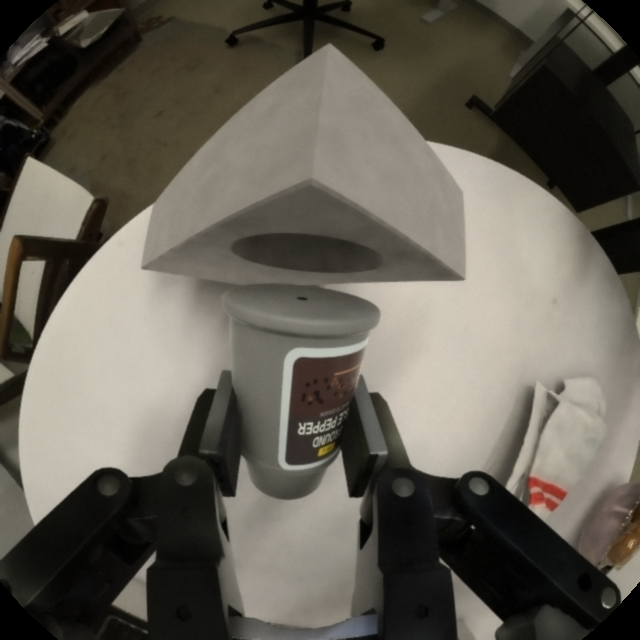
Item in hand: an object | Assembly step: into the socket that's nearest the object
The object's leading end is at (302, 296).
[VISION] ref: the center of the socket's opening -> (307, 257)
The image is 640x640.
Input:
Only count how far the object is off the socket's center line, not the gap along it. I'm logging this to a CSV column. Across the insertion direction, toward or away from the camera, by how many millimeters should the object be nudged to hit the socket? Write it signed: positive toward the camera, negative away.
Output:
-3.0
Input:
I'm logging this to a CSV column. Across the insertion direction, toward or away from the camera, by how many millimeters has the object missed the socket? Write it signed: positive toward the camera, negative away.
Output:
3.0
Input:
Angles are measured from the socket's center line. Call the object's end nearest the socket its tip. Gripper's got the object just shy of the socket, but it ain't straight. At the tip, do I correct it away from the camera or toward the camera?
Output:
Away
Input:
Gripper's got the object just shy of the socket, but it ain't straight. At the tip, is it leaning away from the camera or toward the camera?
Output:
Toward
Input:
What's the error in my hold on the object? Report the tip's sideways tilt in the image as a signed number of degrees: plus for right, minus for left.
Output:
2°
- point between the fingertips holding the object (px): (293, 389)
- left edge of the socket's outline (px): (232, 252)
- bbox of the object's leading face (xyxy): [223, 280, 381, 320]
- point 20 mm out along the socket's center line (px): (300, 324)
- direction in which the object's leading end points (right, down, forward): [0.13, -0.95, -0.28]
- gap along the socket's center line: 11.9 mm
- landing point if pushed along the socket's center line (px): (306, 255)
